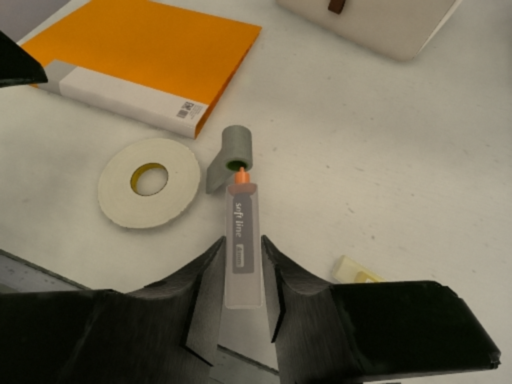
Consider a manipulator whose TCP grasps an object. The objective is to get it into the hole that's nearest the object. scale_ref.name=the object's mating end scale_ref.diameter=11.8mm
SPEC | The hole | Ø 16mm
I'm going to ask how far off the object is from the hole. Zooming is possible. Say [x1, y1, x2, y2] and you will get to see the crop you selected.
[190, 130, 290, 230]
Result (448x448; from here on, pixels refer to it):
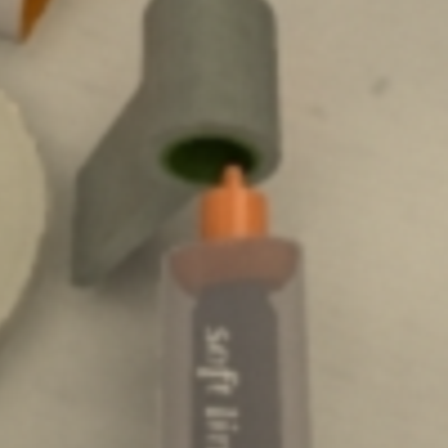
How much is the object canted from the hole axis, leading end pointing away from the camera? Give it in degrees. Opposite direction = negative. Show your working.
Leading end at [233, 166]
30 mm back along its center line: [235, 327]
If it were straight, that would be at [236, 325]
The difference has a component of 2.4 px further from the camera
At about 2.03 px/mm, that's 2.4 / 2.03 = 1.2 mm
Its back end leans asin(1.2 / 30) = 2° that way, so its leading end points nearer to the camera
Final answer: -2
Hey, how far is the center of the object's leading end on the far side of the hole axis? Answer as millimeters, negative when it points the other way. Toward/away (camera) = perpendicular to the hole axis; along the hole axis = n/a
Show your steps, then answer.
Leading end at [233, 166], hole at [210, 160]
Gap along the axis ≈ 4.6 mm
Pushed straight in, it lands at [232, 144]
Its miss has a component of 16.5 px nearer to the camera
Scale that way ≈ 2.81 px/mm
Offset = 16.5 / 2.81 = 5.9 mm
Final answer: -5.9
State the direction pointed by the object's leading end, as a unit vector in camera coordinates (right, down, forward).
[-0.04, -0.94, 0.35]
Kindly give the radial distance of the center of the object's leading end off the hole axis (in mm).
7.1
